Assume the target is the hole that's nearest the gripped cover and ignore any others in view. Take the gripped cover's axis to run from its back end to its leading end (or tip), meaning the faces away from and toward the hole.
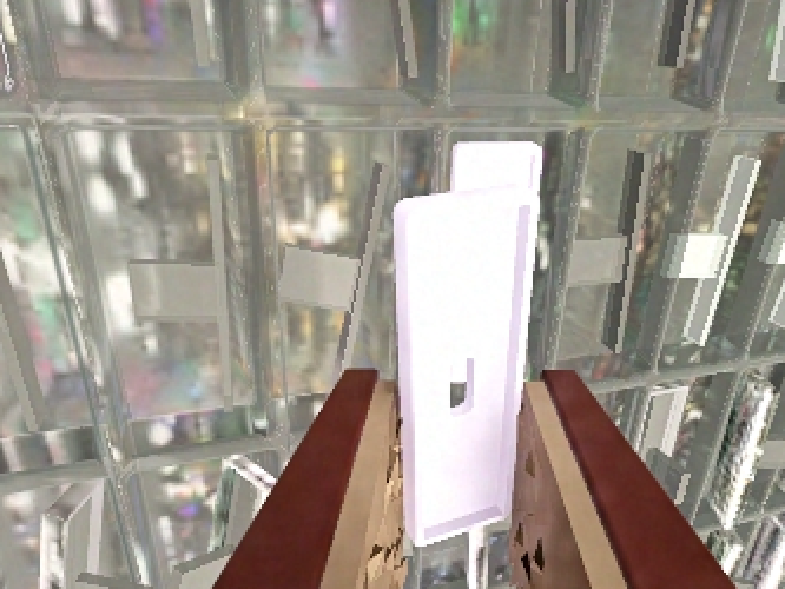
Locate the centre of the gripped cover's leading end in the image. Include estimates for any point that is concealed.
(454, 379)
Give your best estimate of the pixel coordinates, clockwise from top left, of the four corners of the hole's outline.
(268, 125), (435, 127), (421, 412), (289, 433)
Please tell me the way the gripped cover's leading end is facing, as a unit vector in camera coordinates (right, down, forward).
[-0.42, -0.54, 0.73]
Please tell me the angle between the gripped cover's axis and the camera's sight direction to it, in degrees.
40°
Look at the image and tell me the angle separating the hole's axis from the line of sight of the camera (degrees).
26°
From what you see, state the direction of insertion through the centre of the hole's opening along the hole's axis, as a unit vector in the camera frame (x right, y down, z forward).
[-0.40, -0.49, 0.78]
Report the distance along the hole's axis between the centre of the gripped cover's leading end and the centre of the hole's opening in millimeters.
32 mm
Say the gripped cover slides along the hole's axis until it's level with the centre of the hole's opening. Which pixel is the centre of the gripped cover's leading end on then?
(351, 281)
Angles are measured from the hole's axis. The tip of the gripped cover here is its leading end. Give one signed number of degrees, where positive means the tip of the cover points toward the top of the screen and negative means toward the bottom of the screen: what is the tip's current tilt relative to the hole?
4
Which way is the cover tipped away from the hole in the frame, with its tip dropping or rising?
rising
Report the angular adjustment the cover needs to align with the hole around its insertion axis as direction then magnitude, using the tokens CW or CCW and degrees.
CW 5
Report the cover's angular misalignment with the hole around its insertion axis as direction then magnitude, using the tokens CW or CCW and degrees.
CCW 5
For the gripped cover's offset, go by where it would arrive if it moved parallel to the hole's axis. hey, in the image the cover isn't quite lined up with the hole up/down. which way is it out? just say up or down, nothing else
up
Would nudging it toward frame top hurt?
Yes
